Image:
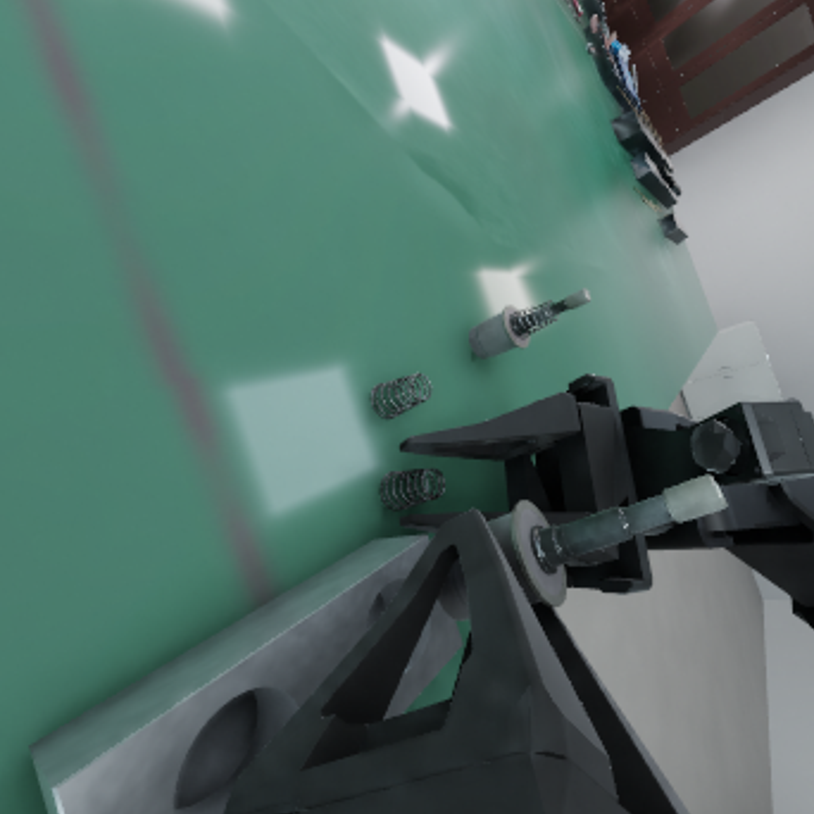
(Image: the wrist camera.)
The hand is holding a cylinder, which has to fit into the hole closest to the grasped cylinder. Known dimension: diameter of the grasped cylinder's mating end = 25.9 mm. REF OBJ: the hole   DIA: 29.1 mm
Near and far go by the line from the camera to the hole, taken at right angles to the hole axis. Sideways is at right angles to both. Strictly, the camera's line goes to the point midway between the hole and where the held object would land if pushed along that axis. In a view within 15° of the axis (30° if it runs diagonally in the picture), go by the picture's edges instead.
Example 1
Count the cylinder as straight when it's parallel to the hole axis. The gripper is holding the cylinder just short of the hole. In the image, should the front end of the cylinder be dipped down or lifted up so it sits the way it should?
up
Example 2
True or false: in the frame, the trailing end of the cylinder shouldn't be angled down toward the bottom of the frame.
False
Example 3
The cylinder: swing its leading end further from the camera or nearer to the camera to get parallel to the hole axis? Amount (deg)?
Further, 7 deg
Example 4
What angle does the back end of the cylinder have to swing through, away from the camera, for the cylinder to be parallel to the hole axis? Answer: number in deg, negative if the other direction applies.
-7
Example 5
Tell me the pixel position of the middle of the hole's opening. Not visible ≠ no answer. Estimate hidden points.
(400, 624)
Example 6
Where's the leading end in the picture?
(454, 579)
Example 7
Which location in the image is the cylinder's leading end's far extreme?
(474, 583)
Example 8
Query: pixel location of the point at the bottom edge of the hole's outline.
(395, 675)
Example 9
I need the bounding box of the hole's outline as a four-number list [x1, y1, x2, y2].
[365, 578, 431, 675]
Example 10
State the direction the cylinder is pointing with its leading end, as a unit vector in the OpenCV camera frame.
[-0.81, 0.44, 0.37]
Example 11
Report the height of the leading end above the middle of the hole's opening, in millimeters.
23.4 mm
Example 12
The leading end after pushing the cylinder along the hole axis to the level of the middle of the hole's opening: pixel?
(406, 580)
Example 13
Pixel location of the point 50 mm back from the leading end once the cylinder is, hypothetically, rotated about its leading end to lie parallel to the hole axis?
(598, 578)
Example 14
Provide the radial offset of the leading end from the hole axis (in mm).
14.0 mm
